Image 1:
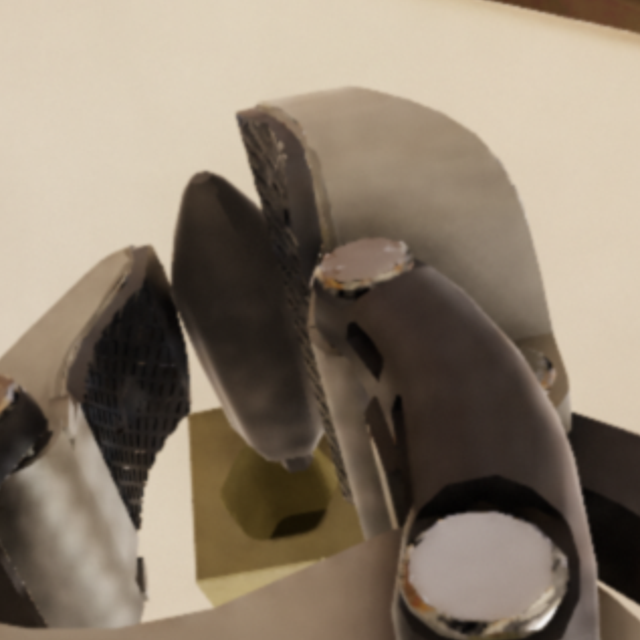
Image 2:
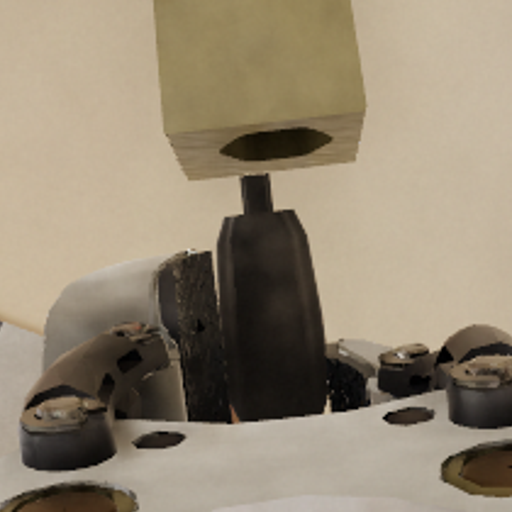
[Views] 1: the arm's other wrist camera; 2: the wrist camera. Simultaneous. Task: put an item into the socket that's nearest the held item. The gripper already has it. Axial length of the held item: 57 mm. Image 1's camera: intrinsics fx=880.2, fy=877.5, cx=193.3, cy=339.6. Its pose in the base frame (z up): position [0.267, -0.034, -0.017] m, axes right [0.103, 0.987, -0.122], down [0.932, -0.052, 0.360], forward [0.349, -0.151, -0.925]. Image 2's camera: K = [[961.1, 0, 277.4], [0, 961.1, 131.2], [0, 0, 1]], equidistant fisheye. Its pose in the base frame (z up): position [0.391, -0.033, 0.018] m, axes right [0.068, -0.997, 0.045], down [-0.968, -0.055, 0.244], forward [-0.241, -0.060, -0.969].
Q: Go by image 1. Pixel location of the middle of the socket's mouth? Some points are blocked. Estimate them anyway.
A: (278,485)
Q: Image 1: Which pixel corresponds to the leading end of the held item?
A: (297,460)
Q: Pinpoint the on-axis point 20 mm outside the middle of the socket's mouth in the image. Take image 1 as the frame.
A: (249,426)
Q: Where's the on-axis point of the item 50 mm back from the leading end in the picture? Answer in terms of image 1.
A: (215,220)
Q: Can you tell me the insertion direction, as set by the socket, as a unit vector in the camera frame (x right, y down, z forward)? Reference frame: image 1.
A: [0.30, 0.59, 0.75]
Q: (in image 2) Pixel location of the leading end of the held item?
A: (254,175)
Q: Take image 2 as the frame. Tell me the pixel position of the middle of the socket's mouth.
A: (276,145)
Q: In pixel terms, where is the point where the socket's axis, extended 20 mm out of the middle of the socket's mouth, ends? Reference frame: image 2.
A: (289,252)
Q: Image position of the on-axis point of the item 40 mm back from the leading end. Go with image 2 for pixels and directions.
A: (278,388)
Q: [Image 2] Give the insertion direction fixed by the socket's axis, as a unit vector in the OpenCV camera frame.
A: [-0.11, -0.95, 0.29]
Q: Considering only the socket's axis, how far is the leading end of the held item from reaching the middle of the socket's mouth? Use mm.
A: 5 mm
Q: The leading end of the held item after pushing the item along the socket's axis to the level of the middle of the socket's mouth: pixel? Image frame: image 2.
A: (251,150)
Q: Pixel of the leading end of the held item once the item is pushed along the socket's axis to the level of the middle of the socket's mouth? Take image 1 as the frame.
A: (303,473)
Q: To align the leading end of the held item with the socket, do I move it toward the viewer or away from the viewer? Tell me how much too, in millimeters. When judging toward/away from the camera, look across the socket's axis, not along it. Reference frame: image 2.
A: toward, 1 mm
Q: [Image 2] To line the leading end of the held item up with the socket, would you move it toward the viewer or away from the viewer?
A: toward
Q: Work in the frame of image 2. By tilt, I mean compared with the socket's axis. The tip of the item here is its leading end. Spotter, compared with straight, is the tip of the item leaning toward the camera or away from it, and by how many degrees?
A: Toward the camera, 12°
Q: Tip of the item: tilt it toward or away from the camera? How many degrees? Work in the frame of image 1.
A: Away, 11°
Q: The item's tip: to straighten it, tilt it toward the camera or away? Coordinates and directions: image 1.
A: Away, by 11°.
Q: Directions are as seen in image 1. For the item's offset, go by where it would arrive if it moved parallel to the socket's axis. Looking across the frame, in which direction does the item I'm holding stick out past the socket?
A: To the right.
